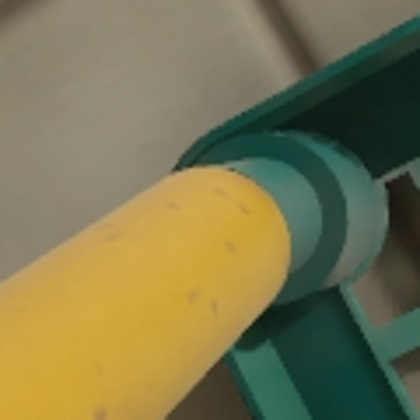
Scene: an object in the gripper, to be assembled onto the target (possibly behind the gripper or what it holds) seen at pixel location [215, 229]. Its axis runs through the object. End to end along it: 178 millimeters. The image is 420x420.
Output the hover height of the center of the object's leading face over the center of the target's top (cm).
0.9
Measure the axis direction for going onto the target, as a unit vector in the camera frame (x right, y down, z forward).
[0.46, -0.04, 0.89]
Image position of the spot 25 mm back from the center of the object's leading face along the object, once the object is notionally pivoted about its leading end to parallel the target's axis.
(144, 262)
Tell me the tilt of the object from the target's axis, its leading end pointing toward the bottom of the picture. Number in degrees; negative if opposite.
-7.0
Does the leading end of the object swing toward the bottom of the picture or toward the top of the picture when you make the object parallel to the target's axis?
Down
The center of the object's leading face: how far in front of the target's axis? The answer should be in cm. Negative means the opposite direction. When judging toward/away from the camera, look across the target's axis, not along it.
0.1
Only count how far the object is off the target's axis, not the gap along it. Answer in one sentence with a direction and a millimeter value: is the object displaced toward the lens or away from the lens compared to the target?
It is displaced 1 mm toward the lens.
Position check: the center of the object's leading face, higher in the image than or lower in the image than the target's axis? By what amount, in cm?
0.2 cm lower
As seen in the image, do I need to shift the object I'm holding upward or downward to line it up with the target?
upward
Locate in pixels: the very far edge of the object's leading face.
(130, 265)
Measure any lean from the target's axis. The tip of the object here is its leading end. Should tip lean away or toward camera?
toward
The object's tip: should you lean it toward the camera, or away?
toward
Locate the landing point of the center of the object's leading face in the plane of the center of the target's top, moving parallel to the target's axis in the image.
(228, 242)
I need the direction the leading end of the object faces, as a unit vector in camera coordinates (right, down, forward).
[0.40, -0.15, 0.91]
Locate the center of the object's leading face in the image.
(207, 247)
